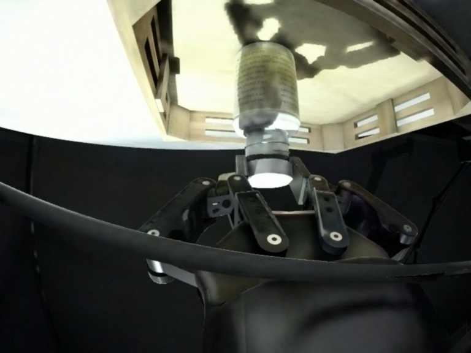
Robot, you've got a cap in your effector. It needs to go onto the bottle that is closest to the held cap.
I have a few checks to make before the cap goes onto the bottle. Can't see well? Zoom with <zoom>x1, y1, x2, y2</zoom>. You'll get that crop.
<zoom>220, 120, 320, 220</zoom>
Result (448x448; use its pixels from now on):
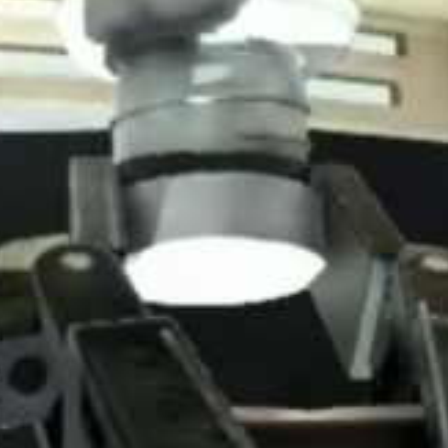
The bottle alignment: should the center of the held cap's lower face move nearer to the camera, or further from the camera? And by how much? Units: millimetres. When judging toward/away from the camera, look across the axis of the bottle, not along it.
Unclear from this view: somewhere between 7.0 mm nearer and 5.0 mm further. A closer look or another angle would help.
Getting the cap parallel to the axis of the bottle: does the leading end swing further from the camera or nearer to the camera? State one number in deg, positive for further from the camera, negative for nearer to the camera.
-13
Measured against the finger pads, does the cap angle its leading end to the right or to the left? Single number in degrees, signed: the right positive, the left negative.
0
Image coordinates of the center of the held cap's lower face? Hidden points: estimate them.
(211, 214)
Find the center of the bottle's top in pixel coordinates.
(210, 168)
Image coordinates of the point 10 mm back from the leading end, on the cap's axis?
(213, 268)
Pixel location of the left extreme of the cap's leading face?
(98, 218)
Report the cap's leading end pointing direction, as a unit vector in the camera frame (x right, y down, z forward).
[0.01, -0.95, 0.31]
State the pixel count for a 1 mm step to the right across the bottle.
5.6
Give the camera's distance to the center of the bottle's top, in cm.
17.5 cm
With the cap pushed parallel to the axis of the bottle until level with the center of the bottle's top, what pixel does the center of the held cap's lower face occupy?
(211, 166)
